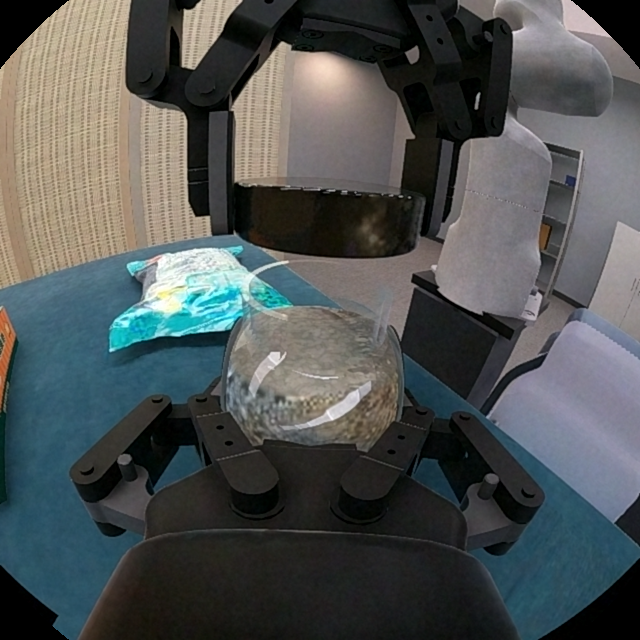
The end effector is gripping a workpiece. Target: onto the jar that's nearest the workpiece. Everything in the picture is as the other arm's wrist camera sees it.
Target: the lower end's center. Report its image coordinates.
(327, 229)
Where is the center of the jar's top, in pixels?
(317, 284)
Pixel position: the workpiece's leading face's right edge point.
(414, 239)
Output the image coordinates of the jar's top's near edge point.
(313, 325)
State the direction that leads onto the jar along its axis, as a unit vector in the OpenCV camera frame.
[-0.07, 0.85, 0.52]
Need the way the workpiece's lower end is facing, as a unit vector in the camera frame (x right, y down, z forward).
[-0.06, 0.85, 0.52]
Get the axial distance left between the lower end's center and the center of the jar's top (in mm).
22.8
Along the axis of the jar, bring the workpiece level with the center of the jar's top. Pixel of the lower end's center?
(322, 286)
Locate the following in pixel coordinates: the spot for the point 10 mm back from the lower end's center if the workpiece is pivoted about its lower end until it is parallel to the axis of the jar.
(329, 202)
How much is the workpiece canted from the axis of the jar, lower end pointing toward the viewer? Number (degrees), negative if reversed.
0
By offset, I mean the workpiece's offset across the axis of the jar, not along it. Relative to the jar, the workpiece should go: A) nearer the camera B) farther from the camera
B
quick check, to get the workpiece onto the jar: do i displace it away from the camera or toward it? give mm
away from the camera, 2.0 mm
